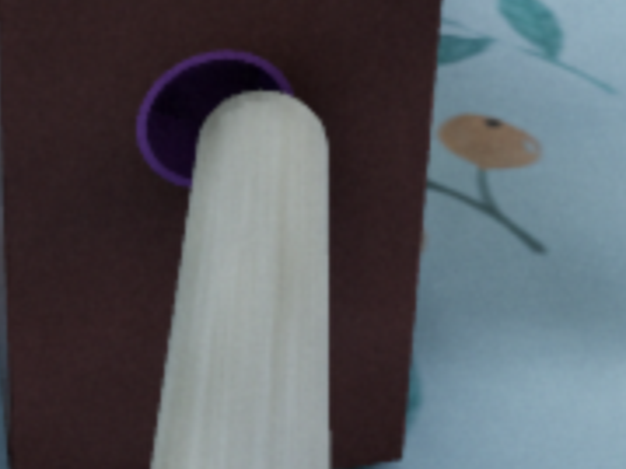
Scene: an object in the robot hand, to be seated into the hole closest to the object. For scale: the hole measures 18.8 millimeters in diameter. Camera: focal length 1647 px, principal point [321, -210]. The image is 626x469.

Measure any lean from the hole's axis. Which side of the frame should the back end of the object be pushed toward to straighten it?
Right
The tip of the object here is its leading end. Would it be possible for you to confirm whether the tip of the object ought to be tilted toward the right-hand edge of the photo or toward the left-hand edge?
It ought to be tilted toward the left-hand edge.
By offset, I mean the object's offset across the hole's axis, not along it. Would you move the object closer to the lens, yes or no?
Yes
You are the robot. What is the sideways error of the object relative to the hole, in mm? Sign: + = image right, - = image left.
+4.6 mm
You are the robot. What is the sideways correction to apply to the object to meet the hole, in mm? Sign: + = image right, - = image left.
-4.6 mm
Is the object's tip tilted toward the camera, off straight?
No.
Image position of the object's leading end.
[262, 146]
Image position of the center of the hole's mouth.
[216, 121]
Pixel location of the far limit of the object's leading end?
[279, 202]
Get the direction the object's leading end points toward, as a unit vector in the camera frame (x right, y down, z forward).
[0.00, -0.29, 0.96]
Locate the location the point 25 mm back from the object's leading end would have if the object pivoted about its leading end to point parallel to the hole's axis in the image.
[307, 270]
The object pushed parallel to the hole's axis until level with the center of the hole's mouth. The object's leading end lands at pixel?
[256, 128]
